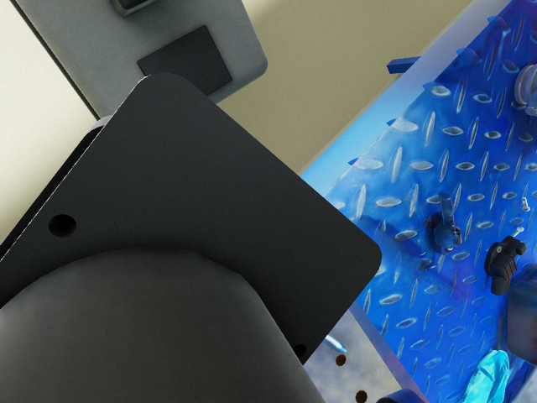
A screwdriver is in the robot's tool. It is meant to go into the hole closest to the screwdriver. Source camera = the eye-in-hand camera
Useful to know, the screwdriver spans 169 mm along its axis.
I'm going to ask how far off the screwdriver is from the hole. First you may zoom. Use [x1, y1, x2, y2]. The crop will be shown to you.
[290, 280, 390, 380]
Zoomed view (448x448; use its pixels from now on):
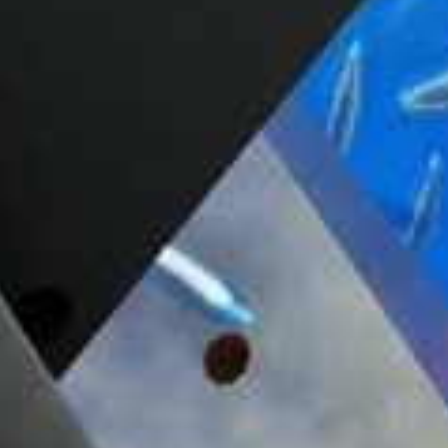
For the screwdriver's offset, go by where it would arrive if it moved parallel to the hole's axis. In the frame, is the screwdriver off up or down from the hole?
up
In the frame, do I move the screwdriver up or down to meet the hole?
down
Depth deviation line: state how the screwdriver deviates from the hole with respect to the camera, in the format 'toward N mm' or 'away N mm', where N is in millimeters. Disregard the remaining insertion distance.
toward 3.9 mm
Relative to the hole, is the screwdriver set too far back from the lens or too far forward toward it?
Too far forward toward the lens, 3.9 mm.
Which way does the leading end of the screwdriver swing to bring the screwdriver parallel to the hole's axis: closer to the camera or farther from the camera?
farther
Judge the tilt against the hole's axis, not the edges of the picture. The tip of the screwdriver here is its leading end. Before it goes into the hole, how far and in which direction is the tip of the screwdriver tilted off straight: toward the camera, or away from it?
10° toward the camera
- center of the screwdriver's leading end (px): (247, 319)
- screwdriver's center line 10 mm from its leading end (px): (197, 287)
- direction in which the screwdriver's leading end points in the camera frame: [0.73, 0.57, 0.37]
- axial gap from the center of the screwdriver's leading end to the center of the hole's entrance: 4.9 mm
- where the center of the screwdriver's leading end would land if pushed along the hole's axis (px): (267, 331)
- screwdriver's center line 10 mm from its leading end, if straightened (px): (206, 294)
